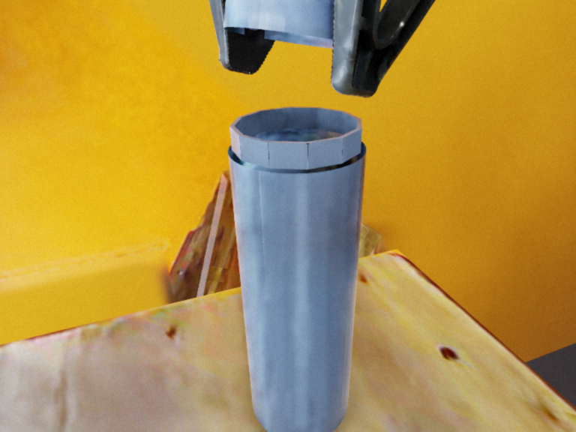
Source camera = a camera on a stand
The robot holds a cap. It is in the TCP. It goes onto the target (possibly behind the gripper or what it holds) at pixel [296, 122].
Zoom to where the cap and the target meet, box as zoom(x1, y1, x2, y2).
zoom(220, 0, 490, 270)
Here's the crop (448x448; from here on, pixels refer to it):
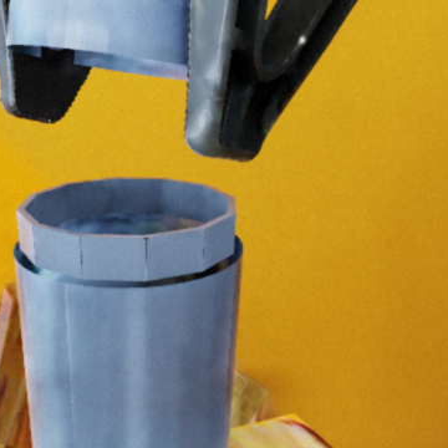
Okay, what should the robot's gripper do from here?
Tilt the cap's back end 9 degrees to the left and 9 degrees nearer to the camera, pivoting on its leading end. Shift the cap 3.7 mm nearer to the camera. Then push it straight on.
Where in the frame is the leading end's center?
(132, 67)
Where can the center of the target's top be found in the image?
(127, 203)
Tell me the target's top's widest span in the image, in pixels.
219
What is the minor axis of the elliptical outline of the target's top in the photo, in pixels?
60
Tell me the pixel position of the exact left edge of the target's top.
(18, 204)
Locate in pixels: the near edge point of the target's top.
(127, 238)
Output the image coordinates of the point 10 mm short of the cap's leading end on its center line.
(141, 6)
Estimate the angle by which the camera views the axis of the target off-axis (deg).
74
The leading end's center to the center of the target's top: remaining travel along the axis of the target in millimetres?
23.8 mm
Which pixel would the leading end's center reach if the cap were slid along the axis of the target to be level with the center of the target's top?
(133, 197)
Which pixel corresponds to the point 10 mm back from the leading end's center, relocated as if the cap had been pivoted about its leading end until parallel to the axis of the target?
(132, 4)
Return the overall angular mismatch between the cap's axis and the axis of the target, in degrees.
13
